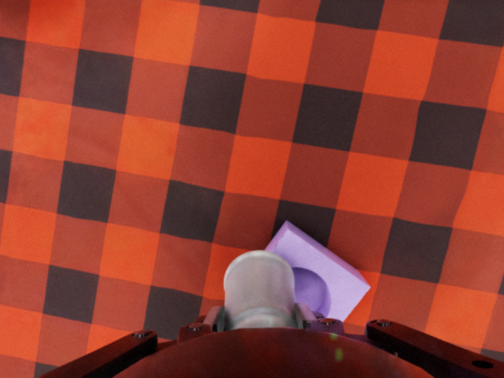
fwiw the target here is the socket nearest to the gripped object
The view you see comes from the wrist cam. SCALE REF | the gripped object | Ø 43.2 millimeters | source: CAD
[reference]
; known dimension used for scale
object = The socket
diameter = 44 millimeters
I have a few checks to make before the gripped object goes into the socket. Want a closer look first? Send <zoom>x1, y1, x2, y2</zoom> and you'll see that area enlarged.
<zoom>120, 108, 390, 378</zoom>
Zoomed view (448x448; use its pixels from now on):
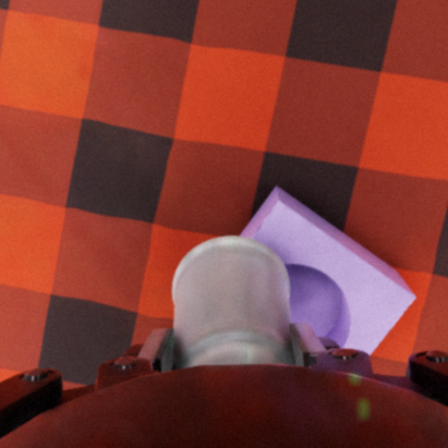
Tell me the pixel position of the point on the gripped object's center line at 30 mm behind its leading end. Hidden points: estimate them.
(233, 342)
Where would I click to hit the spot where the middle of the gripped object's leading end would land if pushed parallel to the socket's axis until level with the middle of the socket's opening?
(231, 280)
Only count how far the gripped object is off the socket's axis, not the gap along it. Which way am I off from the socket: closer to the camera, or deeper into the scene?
Closer to the camera.
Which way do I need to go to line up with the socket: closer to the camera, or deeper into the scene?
Deeper into the scene.
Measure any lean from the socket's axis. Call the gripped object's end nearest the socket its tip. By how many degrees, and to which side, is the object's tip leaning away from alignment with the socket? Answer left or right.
4 degrees, left
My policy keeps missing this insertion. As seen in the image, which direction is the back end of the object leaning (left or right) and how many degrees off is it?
Right, 4 degrees
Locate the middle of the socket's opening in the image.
(292, 320)
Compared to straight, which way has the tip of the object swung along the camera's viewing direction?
Toward the camera
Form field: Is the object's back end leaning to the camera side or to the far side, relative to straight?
The back end leans 13° to the far side.
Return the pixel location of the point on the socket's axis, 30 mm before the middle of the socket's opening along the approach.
(297, 360)
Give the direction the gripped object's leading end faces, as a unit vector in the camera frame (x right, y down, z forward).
[-0.01, -0.31, 0.95]
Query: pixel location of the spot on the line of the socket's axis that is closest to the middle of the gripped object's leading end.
(293, 327)
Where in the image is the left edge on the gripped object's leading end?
(172, 288)
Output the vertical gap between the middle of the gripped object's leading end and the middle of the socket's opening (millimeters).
6.2 mm
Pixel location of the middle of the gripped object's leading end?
(230, 286)
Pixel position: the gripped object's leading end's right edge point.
(289, 284)
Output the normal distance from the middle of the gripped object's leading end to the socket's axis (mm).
27.4 mm
